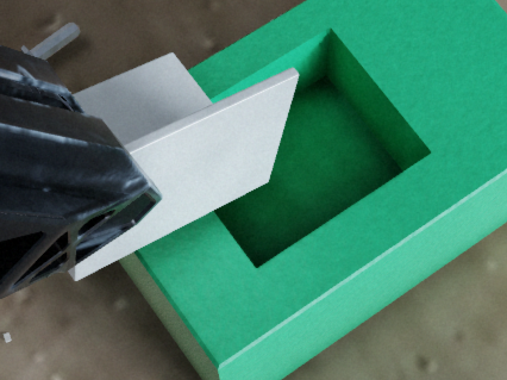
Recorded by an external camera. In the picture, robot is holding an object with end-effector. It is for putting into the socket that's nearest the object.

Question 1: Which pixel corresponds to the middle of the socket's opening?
[295, 142]

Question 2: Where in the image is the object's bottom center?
[126, 162]

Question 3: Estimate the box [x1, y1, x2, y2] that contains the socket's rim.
[155, 27, 432, 268]

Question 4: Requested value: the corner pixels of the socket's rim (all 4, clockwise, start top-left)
[155, 132], [330, 27], [432, 152], [256, 268]

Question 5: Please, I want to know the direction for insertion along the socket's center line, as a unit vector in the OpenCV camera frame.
[-0.09, 0.33, 0.94]

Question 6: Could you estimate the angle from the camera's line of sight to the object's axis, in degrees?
33°

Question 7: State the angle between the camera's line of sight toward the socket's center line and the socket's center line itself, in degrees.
25°

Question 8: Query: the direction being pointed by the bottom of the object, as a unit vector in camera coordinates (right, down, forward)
[-0.24, 0.48, 0.85]

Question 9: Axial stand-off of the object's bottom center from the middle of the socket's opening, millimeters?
7.1 mm

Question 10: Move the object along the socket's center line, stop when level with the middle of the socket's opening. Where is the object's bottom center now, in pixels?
[131, 177]

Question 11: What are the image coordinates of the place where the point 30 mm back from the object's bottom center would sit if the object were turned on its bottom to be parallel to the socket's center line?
[102, 86]

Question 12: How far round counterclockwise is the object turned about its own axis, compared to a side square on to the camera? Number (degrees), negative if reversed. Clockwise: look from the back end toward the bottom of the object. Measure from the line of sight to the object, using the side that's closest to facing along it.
36

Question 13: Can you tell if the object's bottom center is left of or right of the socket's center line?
Left

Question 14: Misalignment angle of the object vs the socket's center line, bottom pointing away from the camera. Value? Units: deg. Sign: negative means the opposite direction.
-8

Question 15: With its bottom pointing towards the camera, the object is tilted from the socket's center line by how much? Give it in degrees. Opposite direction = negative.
8

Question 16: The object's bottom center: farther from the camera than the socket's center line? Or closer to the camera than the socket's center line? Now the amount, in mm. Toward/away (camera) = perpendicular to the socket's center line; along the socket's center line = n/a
Closer, 3.2 mm

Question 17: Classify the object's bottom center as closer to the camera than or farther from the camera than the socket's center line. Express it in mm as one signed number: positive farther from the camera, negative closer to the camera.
-3.2

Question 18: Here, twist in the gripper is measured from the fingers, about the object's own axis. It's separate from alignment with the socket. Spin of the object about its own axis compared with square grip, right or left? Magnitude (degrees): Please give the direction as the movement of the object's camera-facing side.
Right, 1°

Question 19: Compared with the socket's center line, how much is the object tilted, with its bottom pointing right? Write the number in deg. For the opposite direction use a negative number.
-10

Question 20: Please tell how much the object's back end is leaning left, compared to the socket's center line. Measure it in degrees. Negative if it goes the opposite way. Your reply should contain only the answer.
-10
